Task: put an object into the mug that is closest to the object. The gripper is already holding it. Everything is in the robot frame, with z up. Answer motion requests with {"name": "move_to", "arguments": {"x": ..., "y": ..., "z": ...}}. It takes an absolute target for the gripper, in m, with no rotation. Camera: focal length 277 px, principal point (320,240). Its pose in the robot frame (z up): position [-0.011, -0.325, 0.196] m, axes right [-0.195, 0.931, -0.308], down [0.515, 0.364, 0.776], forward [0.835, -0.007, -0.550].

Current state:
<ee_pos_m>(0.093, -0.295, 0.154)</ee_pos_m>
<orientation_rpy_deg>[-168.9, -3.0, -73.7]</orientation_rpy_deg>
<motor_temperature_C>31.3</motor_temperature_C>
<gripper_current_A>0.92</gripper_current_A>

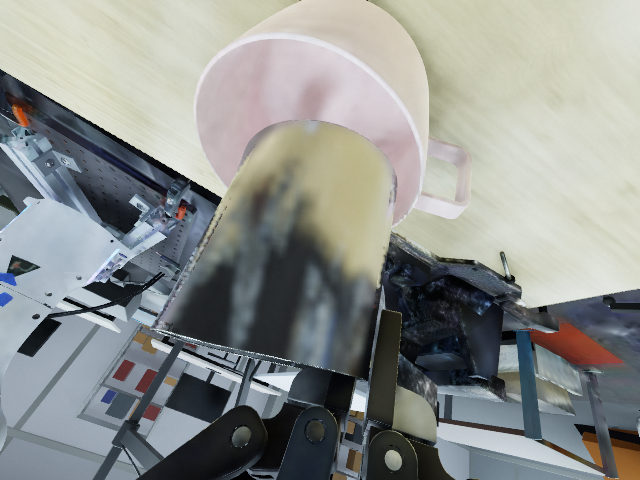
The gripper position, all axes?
(0.093, -0.295, 0.154)
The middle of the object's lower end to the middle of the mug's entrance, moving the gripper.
{"name": "move_to", "arguments": {"x": 0.100, "y": -0.307, "z": 0.144}}
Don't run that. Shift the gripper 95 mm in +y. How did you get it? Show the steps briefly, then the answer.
Now at (0.093, -0.295, 0.154)
Move by (0.000, 0.095, 0.000)
x: 0.093 + 0.000 = 0.093
y: -0.295 + 0.095 = -0.200
z: 0.154 + 0.000 = 0.154
Final answer: {"name": "move_to", "arguments": {"x": 0.093, "y": -0.200, "z": 0.154}}
